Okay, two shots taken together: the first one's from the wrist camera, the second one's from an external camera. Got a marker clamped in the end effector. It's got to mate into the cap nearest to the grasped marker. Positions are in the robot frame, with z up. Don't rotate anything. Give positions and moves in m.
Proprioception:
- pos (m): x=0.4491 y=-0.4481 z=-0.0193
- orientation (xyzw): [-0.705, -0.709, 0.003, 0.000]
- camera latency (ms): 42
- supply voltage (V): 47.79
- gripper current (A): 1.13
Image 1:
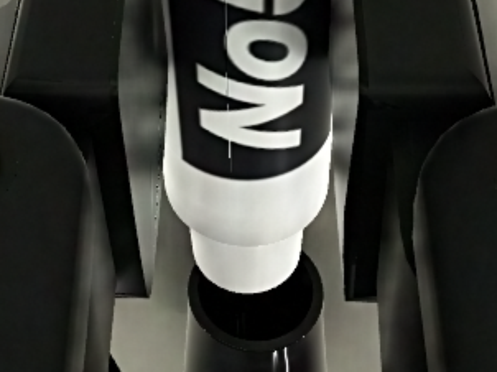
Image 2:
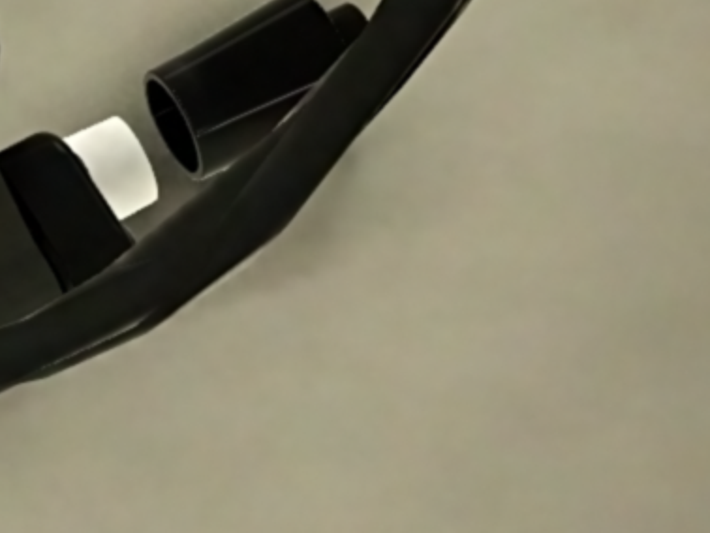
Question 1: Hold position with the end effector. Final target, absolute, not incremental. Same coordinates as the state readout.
x=0.4491 y=-0.4481 z=-0.0193
